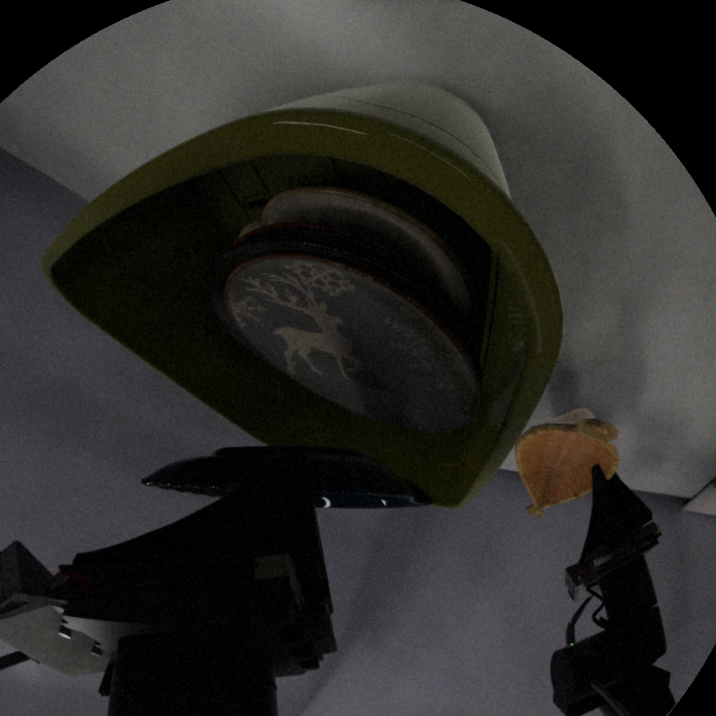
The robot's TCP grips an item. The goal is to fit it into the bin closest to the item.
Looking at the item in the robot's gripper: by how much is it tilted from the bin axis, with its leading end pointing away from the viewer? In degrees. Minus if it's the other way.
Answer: 5
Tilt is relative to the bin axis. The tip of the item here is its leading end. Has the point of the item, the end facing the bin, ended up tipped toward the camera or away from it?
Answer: Away from it
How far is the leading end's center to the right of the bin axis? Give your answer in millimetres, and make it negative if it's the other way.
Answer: 20.6
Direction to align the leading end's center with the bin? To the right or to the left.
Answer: left
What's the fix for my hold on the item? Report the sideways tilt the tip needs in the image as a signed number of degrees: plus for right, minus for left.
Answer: 20°
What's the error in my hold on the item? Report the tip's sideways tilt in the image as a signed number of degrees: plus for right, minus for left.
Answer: -20°
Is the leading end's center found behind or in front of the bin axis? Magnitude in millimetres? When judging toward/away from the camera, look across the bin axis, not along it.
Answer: Hard to tell from this view: probably between 5.0 mm behind and 19.0 mm behind. A closer look or another angle would help.
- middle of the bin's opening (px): [297, 423]
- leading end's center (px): [310, 461]
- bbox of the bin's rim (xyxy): [35, 136, 598, 512]
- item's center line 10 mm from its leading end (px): [310, 474]
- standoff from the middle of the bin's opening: 20.9 mm
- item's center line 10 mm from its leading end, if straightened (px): [305, 473]
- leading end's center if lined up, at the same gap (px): [286, 449]
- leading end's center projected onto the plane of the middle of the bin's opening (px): [321, 436]
